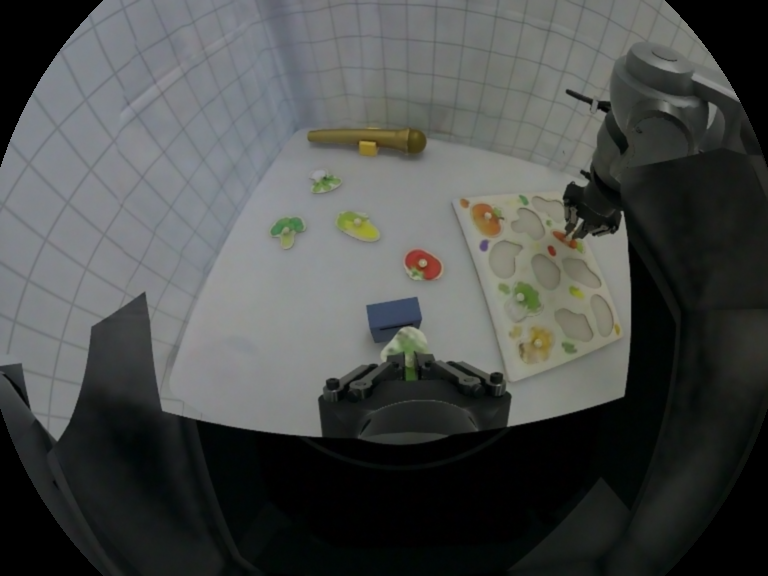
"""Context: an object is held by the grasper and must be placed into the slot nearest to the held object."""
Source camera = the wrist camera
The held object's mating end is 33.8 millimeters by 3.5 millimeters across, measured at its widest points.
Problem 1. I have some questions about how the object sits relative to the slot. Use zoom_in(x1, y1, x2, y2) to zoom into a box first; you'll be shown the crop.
zoom_in(360, 250, 490, 380)
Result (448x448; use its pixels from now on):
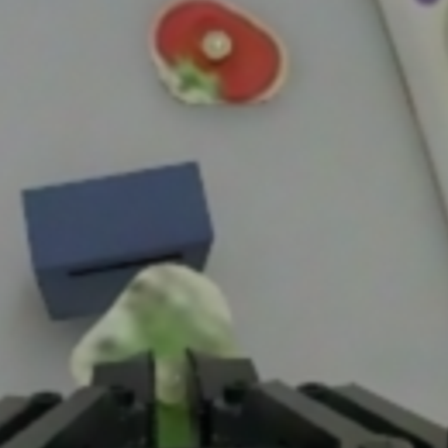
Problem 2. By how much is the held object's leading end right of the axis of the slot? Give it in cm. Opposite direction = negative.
0.96
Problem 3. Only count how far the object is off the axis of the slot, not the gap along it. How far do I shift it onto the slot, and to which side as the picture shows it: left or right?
9.6 mm to the left
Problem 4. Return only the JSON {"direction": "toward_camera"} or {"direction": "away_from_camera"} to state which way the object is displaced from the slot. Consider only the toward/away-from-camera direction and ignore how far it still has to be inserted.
{"direction": "toward_camera"}
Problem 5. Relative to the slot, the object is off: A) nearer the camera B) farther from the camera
A
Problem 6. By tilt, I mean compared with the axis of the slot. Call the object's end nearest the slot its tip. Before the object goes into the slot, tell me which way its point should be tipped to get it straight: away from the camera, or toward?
Toward
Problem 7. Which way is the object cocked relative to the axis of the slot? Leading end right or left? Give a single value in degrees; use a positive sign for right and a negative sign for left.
4
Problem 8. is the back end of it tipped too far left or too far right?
left
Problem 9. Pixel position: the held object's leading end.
(160, 268)
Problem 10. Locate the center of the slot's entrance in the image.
(126, 264)
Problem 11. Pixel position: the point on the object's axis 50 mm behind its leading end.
(177, 429)
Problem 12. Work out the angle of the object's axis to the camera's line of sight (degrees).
55°
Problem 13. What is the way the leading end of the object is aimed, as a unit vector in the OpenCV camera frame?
[-0.04, -0.72, 0.70]
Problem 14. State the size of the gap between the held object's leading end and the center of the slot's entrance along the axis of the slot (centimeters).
1.06 cm
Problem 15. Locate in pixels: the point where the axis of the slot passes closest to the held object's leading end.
(132, 297)
